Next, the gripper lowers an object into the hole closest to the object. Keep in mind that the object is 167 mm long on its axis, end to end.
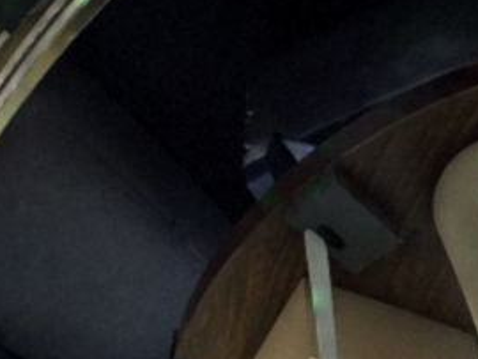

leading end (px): [314, 236]
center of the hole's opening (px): [331, 237]
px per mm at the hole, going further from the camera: 1.6
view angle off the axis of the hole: 38 deg
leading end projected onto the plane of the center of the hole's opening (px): [314, 234]
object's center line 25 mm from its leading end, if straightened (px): [319, 268]
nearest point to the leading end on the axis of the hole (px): [331, 239]
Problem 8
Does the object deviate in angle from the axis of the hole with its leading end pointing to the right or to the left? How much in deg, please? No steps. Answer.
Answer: 1 deg right
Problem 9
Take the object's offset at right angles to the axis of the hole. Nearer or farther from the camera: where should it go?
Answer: farther
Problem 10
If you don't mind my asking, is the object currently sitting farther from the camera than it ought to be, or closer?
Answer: closer
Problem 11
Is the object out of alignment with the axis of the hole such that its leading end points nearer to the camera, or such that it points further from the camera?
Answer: nearer
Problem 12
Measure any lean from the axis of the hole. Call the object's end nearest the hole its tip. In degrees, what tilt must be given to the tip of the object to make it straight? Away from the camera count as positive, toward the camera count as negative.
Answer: +4°
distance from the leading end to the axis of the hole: 8.6 mm
